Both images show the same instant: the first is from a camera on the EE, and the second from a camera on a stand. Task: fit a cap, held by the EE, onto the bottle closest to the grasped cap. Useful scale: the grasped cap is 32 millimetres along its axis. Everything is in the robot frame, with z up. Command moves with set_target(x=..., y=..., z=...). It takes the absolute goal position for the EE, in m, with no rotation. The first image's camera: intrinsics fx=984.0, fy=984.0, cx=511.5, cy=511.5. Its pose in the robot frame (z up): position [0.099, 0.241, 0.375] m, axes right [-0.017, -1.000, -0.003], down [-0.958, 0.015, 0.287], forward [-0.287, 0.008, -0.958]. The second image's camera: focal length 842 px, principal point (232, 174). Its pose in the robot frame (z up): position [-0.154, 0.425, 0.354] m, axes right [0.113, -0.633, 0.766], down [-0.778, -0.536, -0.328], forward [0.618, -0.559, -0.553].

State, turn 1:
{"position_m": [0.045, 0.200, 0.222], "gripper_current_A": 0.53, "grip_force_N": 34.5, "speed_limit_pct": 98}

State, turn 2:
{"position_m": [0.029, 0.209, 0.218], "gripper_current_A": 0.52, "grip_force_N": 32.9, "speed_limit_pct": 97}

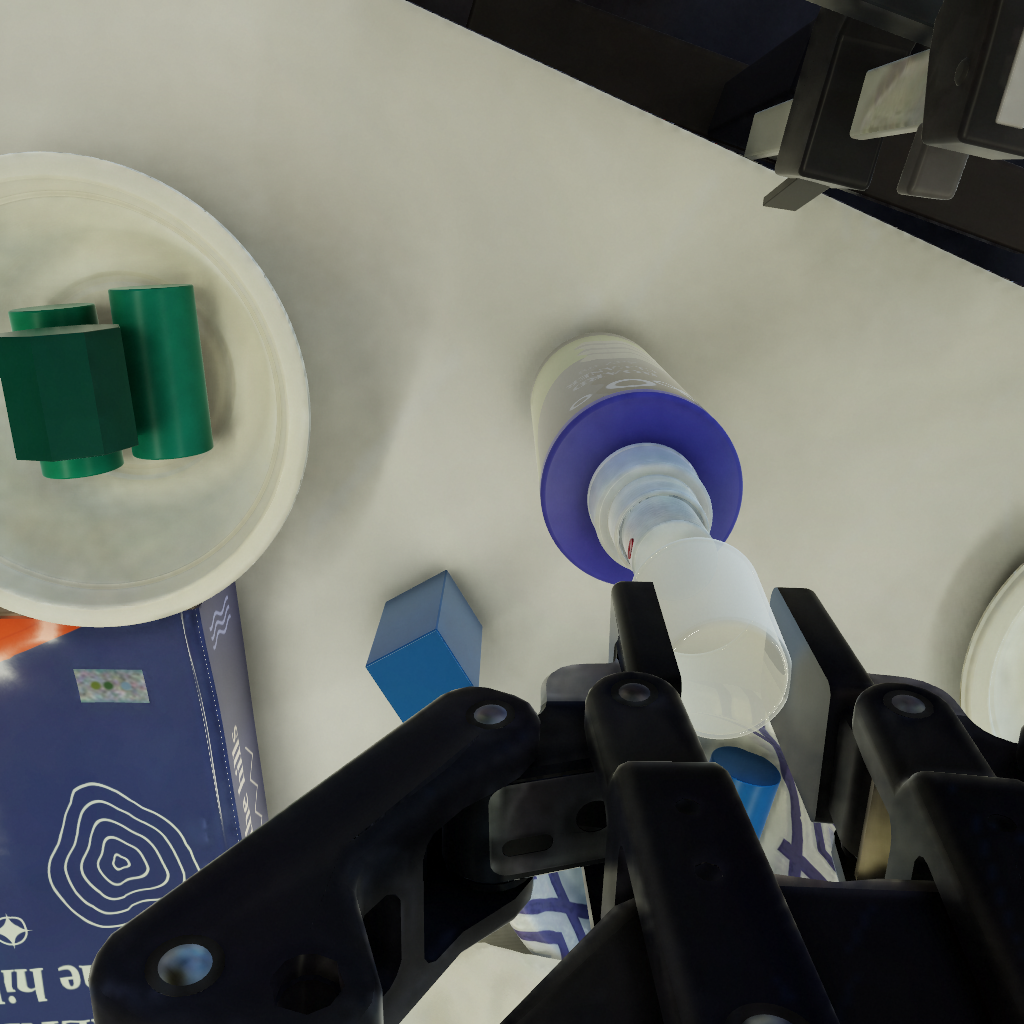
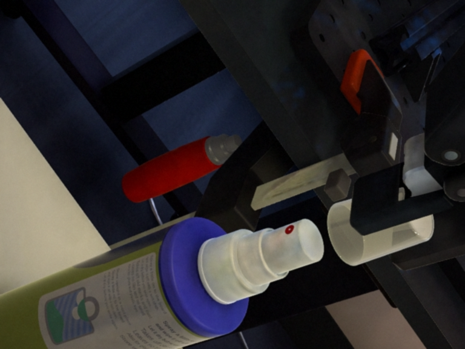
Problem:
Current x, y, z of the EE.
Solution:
[0.029, 0.209, 0.218]
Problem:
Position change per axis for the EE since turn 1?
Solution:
[-0.016, 0.009, -0.004]
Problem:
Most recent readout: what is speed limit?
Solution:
97%
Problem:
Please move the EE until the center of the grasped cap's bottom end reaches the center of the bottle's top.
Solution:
set_target(x=0.031, y=0.210, z=0.203)
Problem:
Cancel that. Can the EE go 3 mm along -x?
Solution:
set_target(x=0.026, y=0.209, z=0.218)
